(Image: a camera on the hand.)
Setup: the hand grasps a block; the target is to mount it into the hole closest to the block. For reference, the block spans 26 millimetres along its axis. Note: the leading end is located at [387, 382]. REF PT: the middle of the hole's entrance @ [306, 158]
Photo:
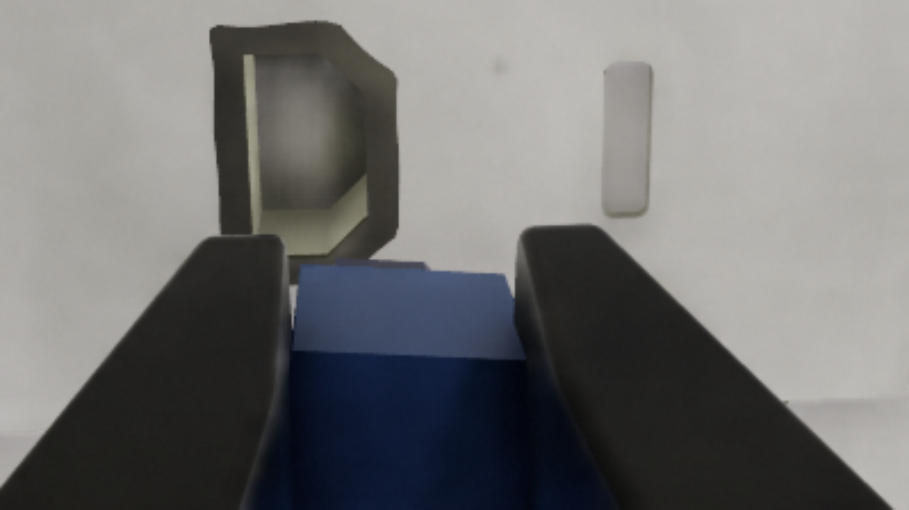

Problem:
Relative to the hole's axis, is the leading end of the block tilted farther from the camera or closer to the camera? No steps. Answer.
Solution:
farther
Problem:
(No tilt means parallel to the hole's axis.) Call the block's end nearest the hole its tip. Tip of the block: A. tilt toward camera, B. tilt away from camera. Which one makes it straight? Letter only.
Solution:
A
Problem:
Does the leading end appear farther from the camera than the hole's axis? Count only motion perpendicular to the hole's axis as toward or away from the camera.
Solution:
yes
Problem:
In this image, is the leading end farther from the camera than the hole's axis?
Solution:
yes
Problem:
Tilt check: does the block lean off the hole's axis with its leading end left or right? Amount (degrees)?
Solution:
0°
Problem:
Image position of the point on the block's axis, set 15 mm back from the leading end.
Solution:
[394, 472]
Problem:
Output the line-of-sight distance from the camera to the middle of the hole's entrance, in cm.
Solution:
13.1 cm
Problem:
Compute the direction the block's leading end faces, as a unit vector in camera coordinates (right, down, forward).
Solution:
[-0.09, -0.16, 0.98]
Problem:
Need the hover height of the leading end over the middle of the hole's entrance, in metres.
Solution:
0.0321 m
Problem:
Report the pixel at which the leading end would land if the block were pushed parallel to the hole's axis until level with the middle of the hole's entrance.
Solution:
[381, 203]
